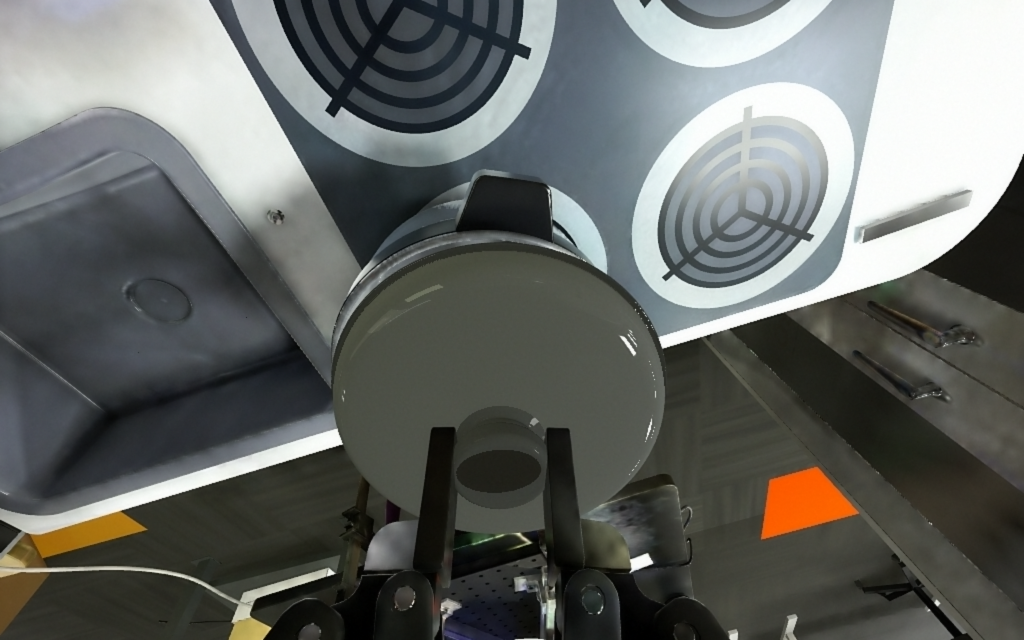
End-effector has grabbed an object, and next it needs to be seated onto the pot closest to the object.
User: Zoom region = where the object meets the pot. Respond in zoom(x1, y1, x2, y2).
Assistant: zoom(180, 70, 720, 610)
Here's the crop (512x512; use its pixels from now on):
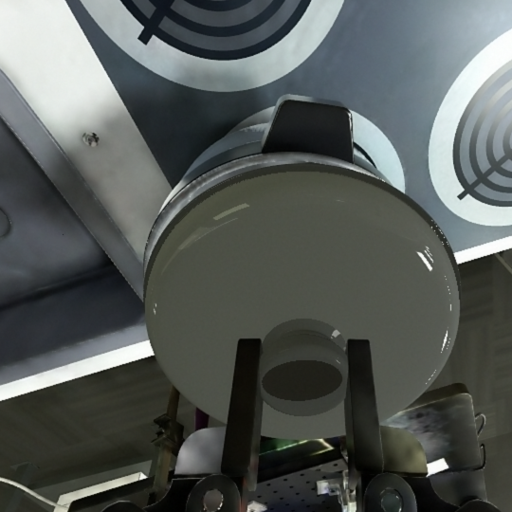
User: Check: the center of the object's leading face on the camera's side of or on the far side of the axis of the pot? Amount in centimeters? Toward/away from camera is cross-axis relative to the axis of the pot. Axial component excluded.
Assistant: 0.5 cm to the camera's side
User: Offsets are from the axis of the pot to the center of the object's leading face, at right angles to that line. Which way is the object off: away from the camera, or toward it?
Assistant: toward
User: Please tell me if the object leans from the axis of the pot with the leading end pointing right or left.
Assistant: right
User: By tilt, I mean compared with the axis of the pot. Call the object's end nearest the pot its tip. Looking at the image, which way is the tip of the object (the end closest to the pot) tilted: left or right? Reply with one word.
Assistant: right
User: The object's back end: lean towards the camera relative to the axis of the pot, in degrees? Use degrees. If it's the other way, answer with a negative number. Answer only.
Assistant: 7
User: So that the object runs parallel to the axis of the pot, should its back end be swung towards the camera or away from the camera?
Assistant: away
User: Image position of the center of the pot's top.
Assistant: (289, 286)
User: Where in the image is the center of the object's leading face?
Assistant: (304, 314)
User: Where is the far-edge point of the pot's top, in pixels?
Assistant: (300, 374)
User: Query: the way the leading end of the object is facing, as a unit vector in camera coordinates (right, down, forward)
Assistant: [-0.02, -0.44, 0.90]
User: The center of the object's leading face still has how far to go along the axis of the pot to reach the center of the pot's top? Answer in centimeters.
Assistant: 2.4 cm
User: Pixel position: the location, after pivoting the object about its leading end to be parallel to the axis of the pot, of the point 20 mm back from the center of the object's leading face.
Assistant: (309, 355)
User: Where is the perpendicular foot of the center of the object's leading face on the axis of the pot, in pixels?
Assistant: (293, 324)
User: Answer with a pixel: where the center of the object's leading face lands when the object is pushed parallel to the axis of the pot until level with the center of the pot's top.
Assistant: (299, 276)
